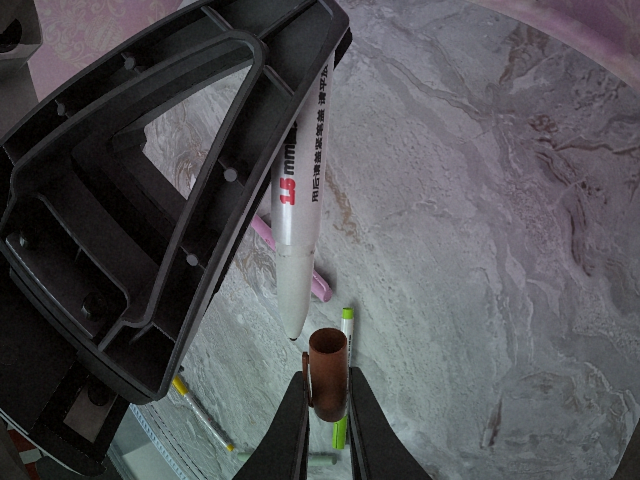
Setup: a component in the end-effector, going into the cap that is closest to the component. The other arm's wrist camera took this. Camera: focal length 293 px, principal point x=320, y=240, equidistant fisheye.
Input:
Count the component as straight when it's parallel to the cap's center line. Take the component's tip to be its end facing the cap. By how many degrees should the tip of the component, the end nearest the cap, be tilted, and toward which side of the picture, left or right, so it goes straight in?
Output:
5.8° to the right

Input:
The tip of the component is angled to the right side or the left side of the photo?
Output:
It is angled to the left side.

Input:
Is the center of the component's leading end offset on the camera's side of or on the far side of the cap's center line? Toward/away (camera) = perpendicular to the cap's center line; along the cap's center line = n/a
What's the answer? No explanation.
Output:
camera's side

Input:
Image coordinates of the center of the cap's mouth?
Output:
x=328, y=340

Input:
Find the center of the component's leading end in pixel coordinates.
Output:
x=293, y=339

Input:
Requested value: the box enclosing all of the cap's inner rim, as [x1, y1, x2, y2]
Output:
[311, 328, 344, 353]

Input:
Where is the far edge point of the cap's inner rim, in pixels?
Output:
x=326, y=328

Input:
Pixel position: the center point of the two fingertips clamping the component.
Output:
x=324, y=11

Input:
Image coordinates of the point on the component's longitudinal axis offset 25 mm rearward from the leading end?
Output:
x=294, y=261

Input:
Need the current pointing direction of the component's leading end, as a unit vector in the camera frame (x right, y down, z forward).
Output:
[-0.07, 0.88, 0.47]

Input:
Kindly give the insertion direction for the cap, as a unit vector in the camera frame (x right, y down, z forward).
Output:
[0.03, 0.88, 0.47]

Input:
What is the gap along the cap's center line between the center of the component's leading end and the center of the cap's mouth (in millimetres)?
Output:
2.9

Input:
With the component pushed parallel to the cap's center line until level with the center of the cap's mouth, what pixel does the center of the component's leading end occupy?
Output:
x=294, y=347

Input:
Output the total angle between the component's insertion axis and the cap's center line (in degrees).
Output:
5.8
